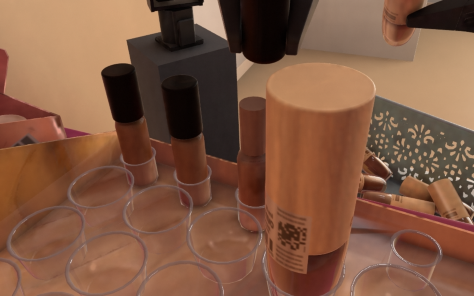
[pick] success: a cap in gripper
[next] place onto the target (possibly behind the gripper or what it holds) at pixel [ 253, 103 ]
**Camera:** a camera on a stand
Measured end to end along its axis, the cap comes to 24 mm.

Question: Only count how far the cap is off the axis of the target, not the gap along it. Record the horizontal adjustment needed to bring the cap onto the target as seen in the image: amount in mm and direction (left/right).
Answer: 3.7 mm left
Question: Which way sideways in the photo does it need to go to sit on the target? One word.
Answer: left
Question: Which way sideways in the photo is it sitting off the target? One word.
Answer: right
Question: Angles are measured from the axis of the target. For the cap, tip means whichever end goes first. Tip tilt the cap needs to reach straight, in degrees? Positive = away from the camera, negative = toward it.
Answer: -14.6°
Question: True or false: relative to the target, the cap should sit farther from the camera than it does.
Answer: True
